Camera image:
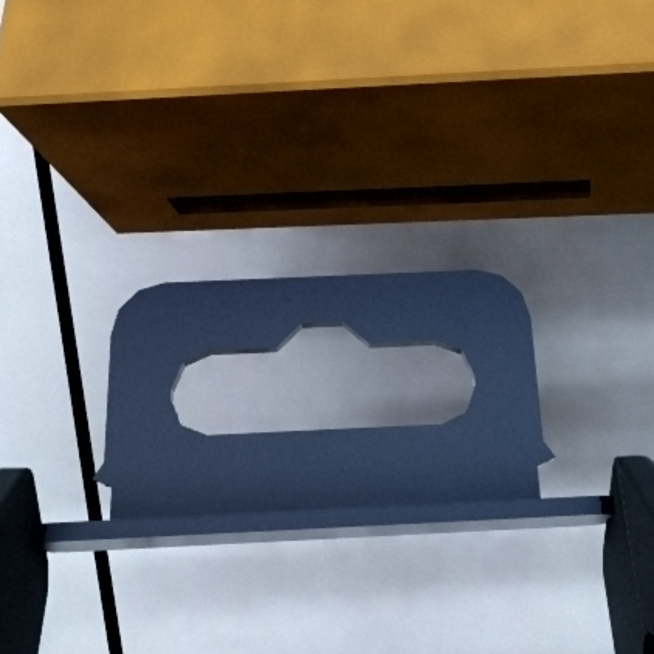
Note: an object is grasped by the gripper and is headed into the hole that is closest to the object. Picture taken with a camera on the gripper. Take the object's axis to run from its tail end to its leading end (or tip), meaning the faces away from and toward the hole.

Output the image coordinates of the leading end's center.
(321, 278)
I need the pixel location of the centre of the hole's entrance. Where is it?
(376, 197)
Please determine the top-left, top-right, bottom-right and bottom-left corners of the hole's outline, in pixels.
(165, 197), (590, 180), (589, 197), (179, 214)
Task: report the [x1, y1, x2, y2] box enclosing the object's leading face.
[130, 268, 509, 289]
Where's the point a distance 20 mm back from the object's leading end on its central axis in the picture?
(326, 486)
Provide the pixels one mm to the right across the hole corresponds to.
9.6
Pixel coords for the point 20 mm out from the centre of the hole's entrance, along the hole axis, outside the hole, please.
(372, 390)
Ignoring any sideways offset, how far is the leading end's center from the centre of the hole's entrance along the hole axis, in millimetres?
9.0 mm
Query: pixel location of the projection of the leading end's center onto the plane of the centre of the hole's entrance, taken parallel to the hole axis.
(324, 195)
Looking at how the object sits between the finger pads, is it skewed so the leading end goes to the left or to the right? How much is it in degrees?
left, 1 degree
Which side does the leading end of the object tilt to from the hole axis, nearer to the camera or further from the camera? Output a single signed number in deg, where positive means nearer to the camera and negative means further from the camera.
+1
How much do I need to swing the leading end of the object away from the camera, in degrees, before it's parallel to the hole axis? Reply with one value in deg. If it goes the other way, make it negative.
+1
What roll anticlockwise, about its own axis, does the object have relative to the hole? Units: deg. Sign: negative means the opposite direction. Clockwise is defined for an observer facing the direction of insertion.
-9
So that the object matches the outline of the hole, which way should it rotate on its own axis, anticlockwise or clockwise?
anticlockwise
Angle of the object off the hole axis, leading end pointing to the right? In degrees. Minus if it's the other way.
-4
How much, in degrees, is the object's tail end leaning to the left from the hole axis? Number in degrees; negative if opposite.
-4
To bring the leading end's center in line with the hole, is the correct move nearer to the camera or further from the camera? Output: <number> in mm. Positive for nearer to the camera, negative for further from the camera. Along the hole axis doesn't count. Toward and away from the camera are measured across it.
-0.1
